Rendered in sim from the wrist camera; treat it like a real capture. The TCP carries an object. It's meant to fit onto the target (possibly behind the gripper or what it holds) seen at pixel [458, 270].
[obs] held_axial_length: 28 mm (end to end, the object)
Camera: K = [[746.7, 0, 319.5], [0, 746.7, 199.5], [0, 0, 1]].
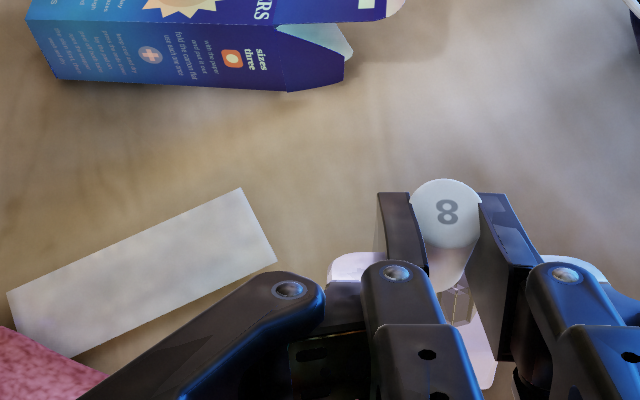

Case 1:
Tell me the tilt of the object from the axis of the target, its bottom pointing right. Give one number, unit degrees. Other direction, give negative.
-7

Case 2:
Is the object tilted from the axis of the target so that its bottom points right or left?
left

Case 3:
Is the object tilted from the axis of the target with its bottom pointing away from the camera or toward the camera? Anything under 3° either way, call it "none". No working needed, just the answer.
none

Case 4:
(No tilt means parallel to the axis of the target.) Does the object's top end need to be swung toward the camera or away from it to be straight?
The top end needs to be swung away from the camera.

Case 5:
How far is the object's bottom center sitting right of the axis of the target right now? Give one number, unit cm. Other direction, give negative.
-0.75

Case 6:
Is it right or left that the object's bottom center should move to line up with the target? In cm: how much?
right, 0.75 cm

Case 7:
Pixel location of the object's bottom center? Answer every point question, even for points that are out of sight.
(429, 259)

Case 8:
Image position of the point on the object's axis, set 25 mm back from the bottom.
(445, 217)

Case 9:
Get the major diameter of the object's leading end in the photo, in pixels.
72 px

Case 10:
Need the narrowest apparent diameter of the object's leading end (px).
64 px

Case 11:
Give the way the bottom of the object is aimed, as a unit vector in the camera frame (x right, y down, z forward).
[-0.01, 0.45, 0.89]

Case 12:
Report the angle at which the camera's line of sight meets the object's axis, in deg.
24°

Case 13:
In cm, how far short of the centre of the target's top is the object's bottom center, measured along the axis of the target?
0.65 cm

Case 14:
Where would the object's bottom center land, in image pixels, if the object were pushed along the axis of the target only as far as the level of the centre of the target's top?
(428, 270)

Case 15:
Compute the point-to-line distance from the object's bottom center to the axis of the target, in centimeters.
0.75 cm
